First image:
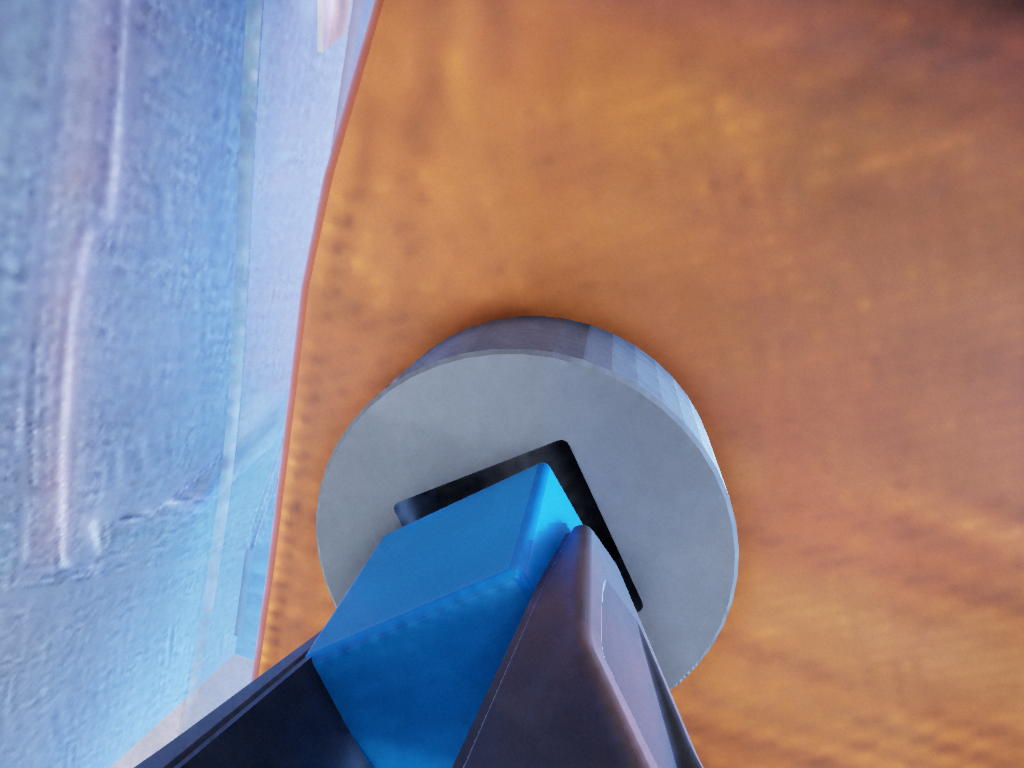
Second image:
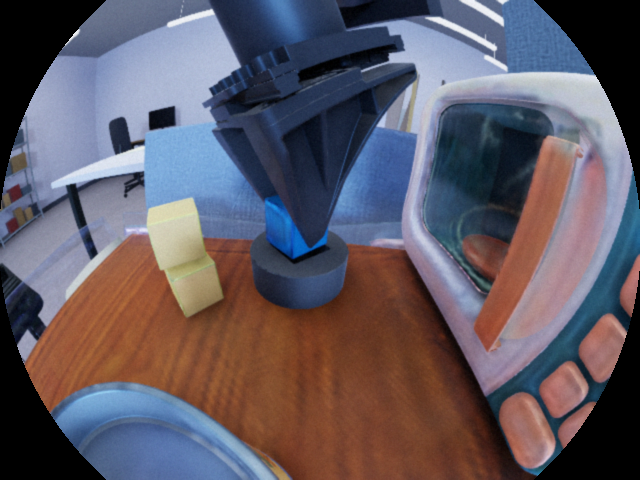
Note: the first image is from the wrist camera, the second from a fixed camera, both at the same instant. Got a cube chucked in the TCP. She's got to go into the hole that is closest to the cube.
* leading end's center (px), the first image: [510, 578]
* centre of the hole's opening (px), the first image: [517, 557]
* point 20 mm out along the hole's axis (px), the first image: [495, 639]
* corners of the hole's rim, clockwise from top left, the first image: [390, 505], [565, 437], [646, 610], [475, 663]
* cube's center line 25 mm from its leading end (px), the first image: [478, 696]
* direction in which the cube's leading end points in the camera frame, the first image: [0.15, -0.28, 0.95]
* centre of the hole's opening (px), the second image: [299, 245]
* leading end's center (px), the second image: [296, 242]
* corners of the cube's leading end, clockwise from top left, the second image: [265, 240], [299, 227], [327, 243], [292, 260]
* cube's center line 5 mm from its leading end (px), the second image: [296, 235]
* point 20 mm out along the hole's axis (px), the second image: [300, 218]
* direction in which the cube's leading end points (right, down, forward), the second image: [-0.07, 0.86, 0.50]
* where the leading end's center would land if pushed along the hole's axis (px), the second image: [296, 245]
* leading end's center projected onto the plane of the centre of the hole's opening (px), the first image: [512, 569]
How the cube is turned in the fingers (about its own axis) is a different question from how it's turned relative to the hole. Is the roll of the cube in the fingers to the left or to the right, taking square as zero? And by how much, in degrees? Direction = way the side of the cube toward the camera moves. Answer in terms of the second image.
right, 5°
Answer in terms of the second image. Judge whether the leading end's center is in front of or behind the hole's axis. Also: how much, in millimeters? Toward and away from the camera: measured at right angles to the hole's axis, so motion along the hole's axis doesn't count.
behind, 0.3 mm
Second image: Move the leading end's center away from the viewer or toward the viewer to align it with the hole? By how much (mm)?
toward, 0.3 mm
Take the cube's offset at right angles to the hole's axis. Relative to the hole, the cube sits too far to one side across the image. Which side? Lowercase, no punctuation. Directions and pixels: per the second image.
left
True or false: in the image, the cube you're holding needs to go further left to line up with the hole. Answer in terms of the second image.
False
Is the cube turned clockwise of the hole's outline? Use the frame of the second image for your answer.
No.
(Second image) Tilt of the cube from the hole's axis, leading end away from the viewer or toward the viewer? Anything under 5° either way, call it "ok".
ok
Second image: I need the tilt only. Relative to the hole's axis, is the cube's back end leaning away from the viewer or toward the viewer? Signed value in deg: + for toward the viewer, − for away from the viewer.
0
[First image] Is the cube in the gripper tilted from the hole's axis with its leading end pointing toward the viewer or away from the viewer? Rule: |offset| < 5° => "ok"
ok
